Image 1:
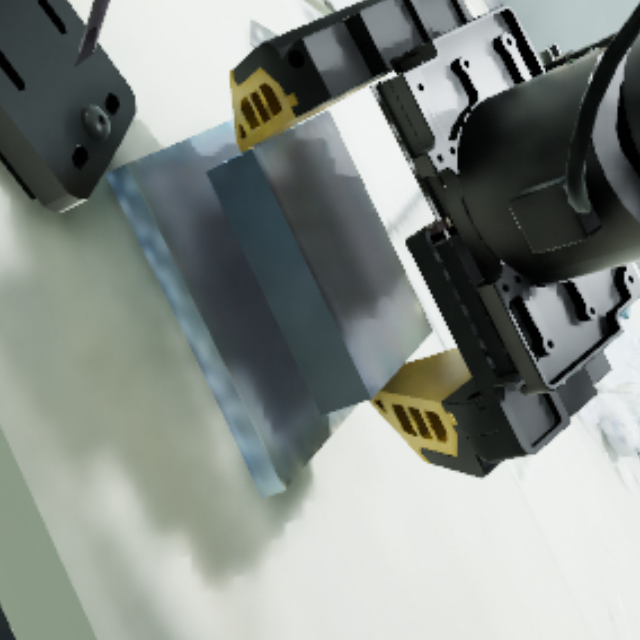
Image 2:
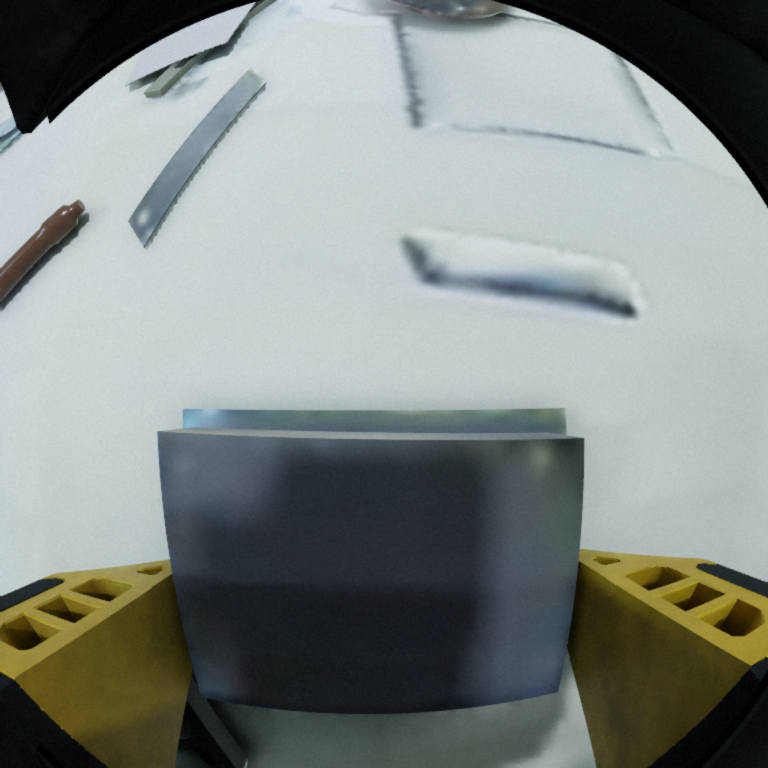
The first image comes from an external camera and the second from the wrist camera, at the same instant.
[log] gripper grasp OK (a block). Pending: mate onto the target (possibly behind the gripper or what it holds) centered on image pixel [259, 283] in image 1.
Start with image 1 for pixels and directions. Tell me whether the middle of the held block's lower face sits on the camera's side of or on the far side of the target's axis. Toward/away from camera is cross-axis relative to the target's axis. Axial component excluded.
Far side
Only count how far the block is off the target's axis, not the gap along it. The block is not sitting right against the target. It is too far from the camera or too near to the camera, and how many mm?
Too far from the camera, by 9 mm.
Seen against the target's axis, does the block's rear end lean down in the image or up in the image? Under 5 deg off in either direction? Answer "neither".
neither
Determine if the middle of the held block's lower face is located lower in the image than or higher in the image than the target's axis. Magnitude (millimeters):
Higher, 1 mm
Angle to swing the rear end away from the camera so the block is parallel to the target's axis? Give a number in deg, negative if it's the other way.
+4
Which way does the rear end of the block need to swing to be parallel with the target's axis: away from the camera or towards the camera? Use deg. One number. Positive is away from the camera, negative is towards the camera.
+4
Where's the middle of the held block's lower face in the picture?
(302, 262)
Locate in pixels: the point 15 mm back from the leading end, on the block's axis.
(337, 248)
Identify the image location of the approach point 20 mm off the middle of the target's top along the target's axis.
(306, 263)
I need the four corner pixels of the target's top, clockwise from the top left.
(124, 161), (239, 115), (374, 387), (285, 492)
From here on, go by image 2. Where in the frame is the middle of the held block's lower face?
(374, 563)
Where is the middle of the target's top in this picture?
(375, 576)
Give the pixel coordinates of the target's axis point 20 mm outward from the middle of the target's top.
(375, 603)
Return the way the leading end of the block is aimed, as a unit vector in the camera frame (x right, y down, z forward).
[-0.02, 0.05, 1.00]
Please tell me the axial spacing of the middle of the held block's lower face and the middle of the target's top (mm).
15 mm
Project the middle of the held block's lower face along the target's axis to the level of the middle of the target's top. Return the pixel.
(375, 547)
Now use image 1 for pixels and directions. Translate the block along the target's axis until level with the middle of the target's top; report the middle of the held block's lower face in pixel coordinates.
(269, 277)
